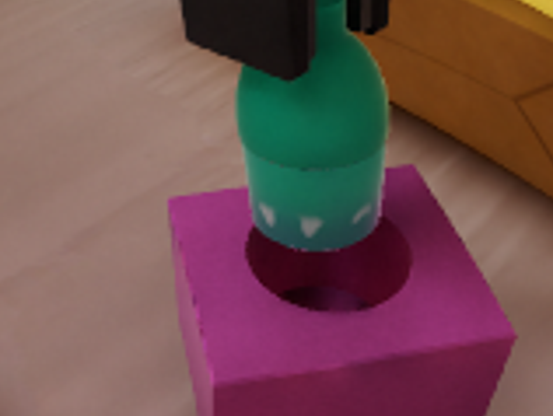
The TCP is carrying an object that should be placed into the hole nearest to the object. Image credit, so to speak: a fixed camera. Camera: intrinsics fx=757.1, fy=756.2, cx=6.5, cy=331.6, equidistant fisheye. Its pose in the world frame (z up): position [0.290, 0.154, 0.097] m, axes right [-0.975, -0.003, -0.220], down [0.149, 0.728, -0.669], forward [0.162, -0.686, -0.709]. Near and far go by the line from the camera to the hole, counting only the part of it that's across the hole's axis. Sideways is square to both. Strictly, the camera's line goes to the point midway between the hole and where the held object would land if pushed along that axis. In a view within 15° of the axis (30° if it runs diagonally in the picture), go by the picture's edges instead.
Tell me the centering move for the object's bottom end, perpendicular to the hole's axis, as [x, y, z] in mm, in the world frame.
[-2.5, 2.1, 0.0]

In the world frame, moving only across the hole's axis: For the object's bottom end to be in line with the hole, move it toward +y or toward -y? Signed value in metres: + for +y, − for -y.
+0.0021

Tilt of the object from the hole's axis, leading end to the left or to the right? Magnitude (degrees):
3.6° right

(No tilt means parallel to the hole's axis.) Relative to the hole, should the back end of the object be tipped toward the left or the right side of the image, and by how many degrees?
Toward the right side, 3.6 degrees

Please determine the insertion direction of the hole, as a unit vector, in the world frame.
[0.00, 0.00, -1.00]

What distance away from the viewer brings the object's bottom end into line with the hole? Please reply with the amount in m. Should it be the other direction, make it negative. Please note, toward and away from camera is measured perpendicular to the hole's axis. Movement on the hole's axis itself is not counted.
-0.0011

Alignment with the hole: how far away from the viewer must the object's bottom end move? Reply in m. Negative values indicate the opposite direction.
-0.0011

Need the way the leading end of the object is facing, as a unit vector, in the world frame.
[-0.04, 0.06, -1.00]

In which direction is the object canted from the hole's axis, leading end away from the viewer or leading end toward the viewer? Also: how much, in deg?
2.5° toward
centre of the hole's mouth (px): x=329, y=250
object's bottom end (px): x=315, y=212
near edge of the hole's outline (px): x=324, y=312
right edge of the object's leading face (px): x=380, y=215
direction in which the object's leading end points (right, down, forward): [0.26, 0.71, 0.66]
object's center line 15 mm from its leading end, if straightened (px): x=319, y=142
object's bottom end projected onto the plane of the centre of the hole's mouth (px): x=313, y=245
